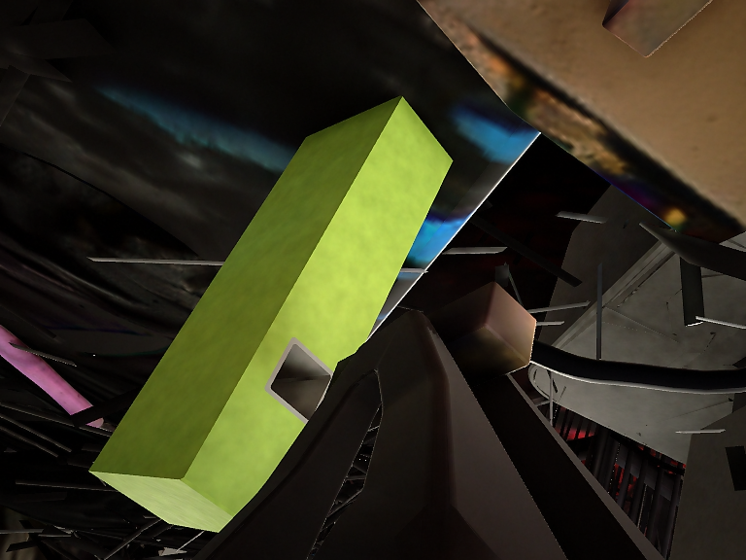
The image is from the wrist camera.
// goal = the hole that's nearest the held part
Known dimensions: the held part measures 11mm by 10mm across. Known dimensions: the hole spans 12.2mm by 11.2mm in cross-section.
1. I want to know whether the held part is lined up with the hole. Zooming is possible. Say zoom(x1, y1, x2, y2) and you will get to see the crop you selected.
zoom(240, 260, 540, 560)
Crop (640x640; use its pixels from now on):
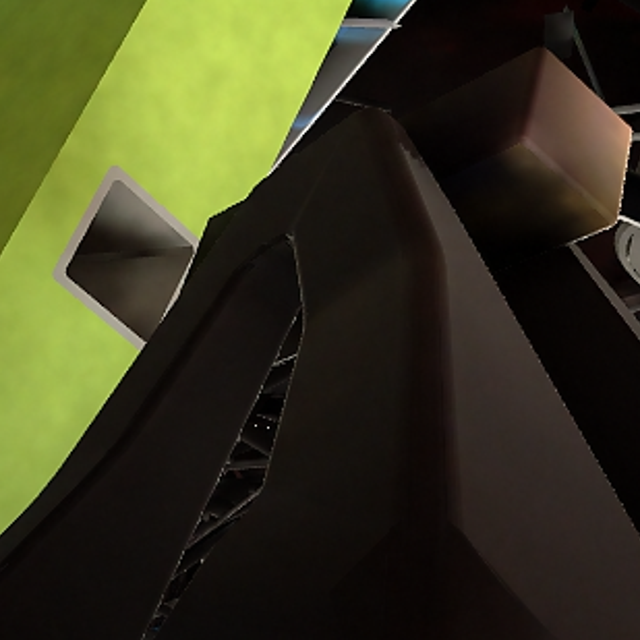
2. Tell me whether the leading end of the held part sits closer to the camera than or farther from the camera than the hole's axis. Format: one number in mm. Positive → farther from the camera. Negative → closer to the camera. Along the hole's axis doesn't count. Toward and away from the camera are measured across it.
0.4
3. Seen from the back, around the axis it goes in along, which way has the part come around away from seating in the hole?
Clockwise
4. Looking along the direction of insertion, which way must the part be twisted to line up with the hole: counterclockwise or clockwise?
counterclockwise
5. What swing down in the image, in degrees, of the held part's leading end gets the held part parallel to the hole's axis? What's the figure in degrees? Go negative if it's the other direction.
-15
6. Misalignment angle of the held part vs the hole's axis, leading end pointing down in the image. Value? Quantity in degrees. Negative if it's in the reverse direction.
15
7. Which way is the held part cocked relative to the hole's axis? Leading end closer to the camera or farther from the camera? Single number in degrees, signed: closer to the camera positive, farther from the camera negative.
0
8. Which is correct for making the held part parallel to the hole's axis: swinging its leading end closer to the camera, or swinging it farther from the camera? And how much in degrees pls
0°
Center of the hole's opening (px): [132, 260]
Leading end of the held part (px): [234, 292]
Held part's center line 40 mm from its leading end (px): [578, 133]
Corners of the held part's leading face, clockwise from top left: [206, 215], [292, 284], [263, 371], [172, 302]
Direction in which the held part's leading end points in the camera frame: [-0.65, 0.40, 0.65]
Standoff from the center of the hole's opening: 13.9 mm
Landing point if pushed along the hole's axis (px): [137, 297]
